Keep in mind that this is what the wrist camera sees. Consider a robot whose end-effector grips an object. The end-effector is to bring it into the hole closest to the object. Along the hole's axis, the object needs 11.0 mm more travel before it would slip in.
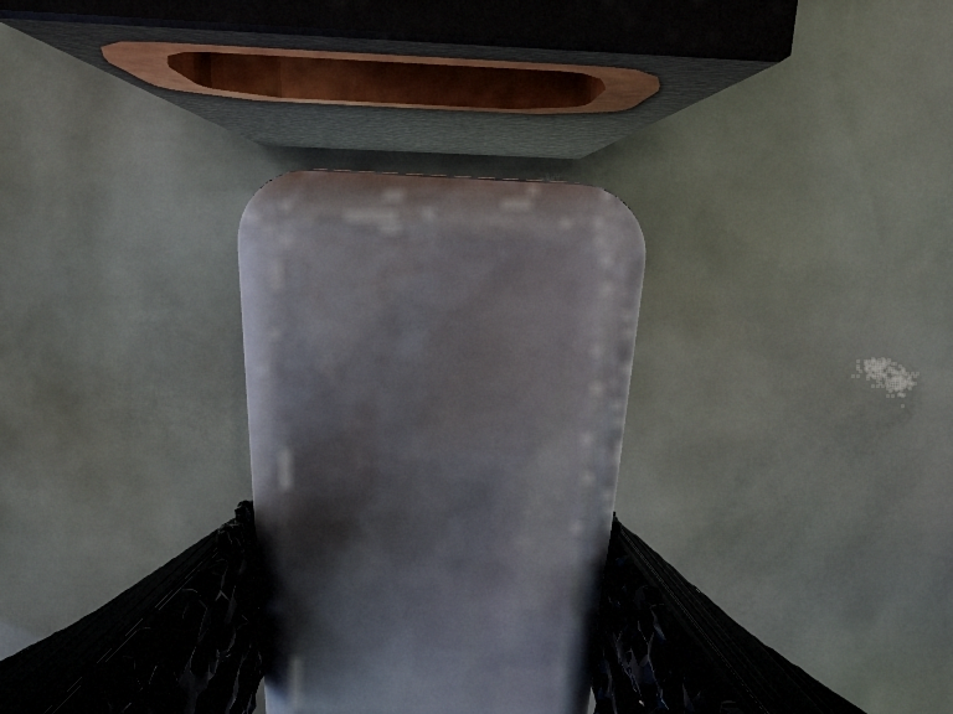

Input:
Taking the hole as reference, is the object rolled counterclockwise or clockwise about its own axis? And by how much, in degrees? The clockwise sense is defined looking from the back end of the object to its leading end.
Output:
2 degrees counterclockwise

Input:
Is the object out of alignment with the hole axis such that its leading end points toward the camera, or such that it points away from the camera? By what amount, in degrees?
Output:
5 degrees toward

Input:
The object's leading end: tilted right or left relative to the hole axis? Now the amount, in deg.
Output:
1 degree right

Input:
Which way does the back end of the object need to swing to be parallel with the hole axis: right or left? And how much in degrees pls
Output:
1 degree right

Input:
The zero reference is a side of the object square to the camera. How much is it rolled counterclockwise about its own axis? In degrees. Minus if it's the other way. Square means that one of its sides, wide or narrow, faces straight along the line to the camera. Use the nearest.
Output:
+1

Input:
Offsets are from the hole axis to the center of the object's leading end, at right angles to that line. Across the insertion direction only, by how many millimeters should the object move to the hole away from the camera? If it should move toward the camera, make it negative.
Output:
+4.7 mm

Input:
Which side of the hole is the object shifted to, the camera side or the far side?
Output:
The camera side, 4.7 mm.
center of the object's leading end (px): [447, 175]
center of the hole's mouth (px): [394, 85]
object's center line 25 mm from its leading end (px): [440, 367]
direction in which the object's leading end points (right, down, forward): [0.05, -0.96, -0.28]
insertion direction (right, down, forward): [0.03, -0.98, -0.21]
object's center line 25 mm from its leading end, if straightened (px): [442, 371]
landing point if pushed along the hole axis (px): [449, 80]
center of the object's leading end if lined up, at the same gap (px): [394, 176]
